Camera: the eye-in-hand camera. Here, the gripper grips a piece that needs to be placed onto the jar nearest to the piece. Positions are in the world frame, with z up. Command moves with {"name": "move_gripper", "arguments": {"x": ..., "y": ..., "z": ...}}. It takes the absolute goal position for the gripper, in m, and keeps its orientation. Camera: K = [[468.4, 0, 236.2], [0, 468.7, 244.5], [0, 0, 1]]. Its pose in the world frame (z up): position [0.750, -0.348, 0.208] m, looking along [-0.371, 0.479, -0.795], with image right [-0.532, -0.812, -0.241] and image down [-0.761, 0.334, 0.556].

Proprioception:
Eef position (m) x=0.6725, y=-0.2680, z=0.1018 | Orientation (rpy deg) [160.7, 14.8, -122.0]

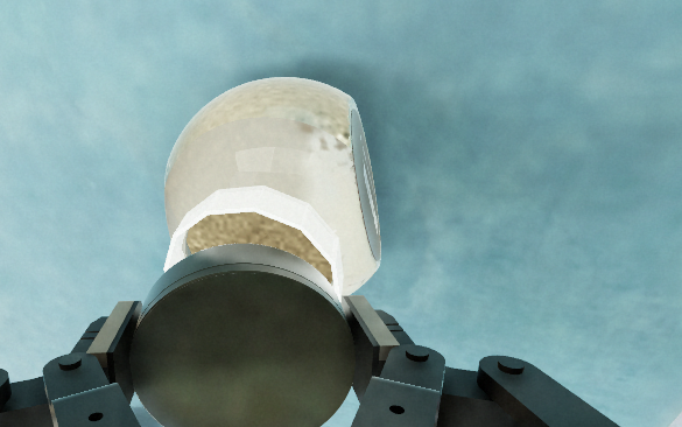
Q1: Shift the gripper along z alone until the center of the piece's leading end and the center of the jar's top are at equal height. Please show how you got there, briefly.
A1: Now at x=0.6725, y=-0.2680, z=0.1018
Move by x=0.0000, y=0.0000, z=-0.0113
x: 0.6725 + 0.0000 = 0.6725
y: -0.2680 + 0.0000 = -0.2680
z: 0.1018 - 0.0113 = 0.0905
Answer: {"name": "move_gripper", "arguments": {"x": 0.6725, "y": -0.2680, "z": 0.0905}}
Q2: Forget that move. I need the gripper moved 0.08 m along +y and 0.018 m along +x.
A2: {"name": "move_gripper", "arguments": {"x": 0.6905, "y": -0.1880, "z": 0.1018}}
